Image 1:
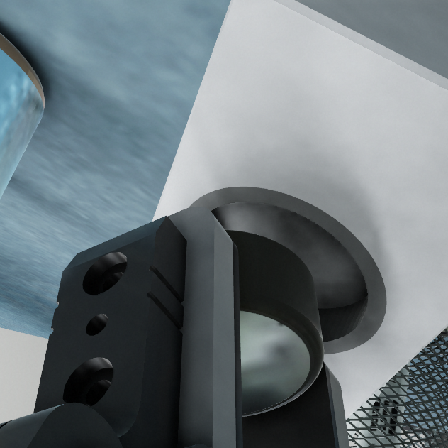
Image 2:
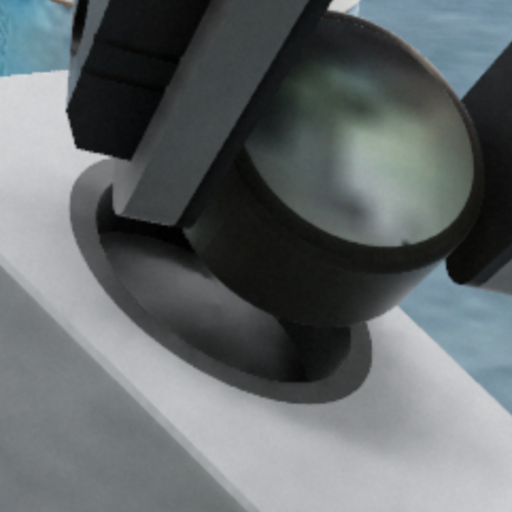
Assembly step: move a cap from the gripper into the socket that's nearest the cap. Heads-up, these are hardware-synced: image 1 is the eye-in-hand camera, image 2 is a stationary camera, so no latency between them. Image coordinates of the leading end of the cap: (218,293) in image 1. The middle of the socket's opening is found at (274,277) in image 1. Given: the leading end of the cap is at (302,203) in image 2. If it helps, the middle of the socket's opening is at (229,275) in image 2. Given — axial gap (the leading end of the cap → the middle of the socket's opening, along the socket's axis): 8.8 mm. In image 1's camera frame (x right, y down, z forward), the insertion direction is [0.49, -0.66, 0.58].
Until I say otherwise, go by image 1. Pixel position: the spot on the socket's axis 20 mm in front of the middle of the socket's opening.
(223,365)

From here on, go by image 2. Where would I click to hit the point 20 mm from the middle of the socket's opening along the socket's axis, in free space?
(333,130)

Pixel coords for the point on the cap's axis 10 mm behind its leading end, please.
(342,155)

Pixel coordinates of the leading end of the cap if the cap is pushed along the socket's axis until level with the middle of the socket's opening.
(258,262)

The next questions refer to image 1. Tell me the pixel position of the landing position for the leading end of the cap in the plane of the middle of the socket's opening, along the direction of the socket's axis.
(240,258)

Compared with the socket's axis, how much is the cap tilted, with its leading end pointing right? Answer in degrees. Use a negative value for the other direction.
-24

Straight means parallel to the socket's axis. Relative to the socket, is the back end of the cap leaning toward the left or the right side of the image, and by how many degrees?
Toward the right side, 24 degrees

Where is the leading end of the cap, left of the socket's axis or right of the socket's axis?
left

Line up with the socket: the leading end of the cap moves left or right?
right

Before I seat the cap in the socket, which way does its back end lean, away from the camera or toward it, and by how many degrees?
Toward the camera, by 10 degrees.

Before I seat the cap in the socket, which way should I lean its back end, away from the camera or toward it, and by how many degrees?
Away from the camera, by 10 degrees.
